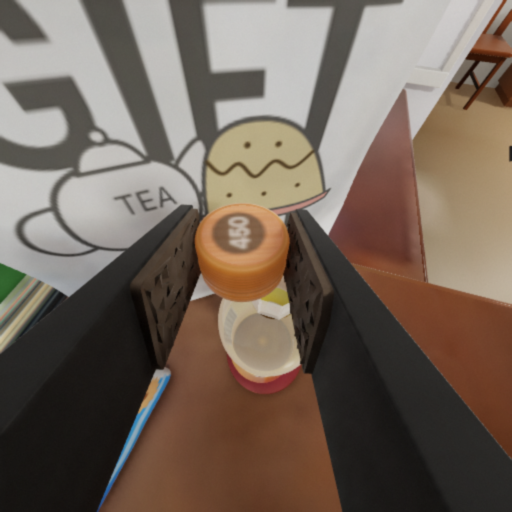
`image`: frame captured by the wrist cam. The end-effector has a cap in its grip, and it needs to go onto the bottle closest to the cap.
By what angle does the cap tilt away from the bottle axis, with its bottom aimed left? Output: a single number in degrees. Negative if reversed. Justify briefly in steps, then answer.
Bottom at (243, 264)
10 mm back along its center line: (242, 248)
If it were straight, that would be at (242, 251)
The difference has a component of 0.2 px right
At about 2.83 px/mm, that's 0.2 / 2.83 = 0.1 mm
Its upper end leans asin(0.1 / 10) = 1° that way, so its bottom points left
So: 1

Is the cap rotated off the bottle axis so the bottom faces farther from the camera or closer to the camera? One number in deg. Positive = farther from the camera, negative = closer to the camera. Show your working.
Bottom at (243, 264)
10 mm back along its center line: (242, 248)
If it were straight, that would be at (242, 251)
The difference has a component of 2.3 px farther from the camera
At about 2.41 px/mm, that's 2.3 / 2.41 = 1.0 mm
Its upper end leans asin(1.0 / 10) = 6° that way, so its bottom points closer to the camera
So: -6

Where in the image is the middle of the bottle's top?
(278, 279)

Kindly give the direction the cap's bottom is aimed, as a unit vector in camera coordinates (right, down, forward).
[-0.04, 0.59, 0.80]

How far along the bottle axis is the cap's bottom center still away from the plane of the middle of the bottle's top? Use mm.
11.3 mm

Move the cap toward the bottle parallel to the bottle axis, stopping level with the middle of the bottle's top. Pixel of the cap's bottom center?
(243, 277)
